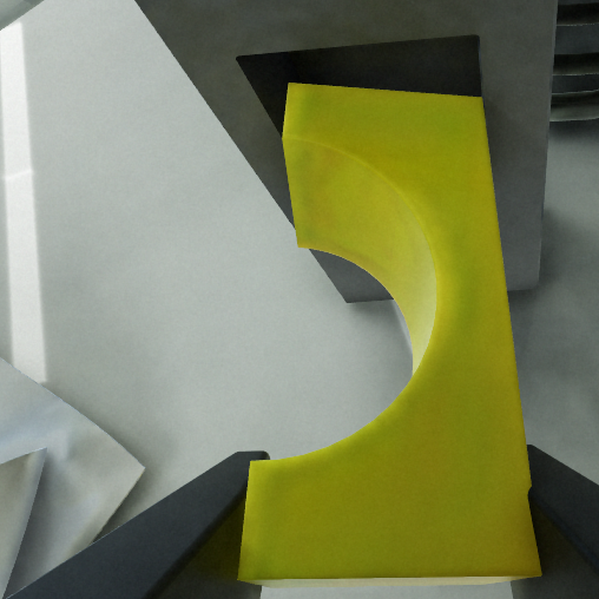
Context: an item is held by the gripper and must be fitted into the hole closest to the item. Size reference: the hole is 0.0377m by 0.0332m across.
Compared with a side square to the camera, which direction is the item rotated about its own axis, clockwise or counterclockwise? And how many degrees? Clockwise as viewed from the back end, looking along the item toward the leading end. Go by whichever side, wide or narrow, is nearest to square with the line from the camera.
3 degrees clockwise

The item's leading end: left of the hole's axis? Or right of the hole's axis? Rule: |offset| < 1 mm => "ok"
ok

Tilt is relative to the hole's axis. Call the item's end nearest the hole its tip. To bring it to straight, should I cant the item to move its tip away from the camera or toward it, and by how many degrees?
Tip toward the camera, 3°

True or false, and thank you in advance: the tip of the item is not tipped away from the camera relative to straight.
False

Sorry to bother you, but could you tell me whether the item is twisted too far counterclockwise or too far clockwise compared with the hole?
Clockwise

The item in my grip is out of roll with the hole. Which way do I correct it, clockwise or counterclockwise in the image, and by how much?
Counterclockwise, by 14°.

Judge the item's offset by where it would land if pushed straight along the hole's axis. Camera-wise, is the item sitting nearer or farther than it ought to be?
farther

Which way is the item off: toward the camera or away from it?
Away from the camera, 6.0 mm.

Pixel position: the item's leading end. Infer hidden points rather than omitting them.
(382, 152)

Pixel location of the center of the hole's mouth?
(380, 124)

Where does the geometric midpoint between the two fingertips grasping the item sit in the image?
(377, 490)

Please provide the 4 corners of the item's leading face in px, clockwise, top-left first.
(288, 80), (485, 88), (452, 206), (301, 202)

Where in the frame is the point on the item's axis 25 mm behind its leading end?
(382, 290)

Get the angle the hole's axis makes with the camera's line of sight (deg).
54

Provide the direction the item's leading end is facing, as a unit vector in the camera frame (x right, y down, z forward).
[-0.02, -0.84, 0.54]

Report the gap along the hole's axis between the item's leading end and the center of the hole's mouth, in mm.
1.3

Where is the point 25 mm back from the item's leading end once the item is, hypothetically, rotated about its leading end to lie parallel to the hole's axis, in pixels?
(382, 294)

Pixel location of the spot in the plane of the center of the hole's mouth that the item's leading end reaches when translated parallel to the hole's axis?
(382, 145)
